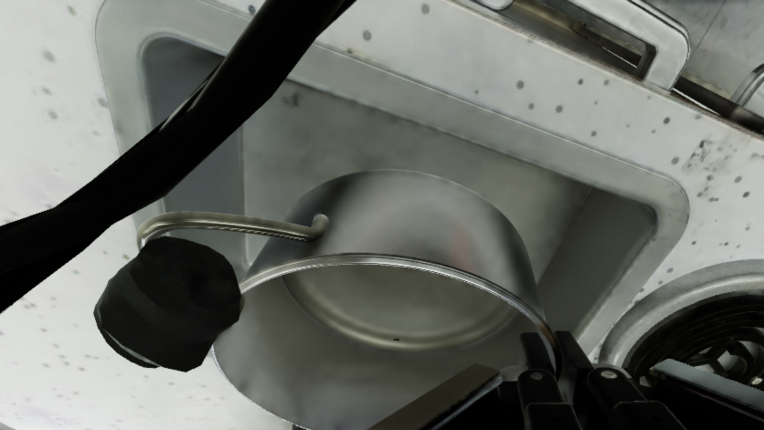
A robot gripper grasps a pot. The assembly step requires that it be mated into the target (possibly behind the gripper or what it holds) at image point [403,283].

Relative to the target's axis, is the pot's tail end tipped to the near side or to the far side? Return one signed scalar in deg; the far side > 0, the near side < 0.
9

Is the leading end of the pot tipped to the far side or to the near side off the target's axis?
Near side

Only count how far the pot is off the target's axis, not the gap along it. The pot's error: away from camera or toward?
Toward the camera.

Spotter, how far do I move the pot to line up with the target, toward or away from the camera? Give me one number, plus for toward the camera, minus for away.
-18 mm

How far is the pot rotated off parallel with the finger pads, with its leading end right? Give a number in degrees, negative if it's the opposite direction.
1
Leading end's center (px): x=407, y=272
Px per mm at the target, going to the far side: 1.5
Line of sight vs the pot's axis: 45°
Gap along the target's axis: 14 mm
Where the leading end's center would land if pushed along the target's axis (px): x=409, y=255
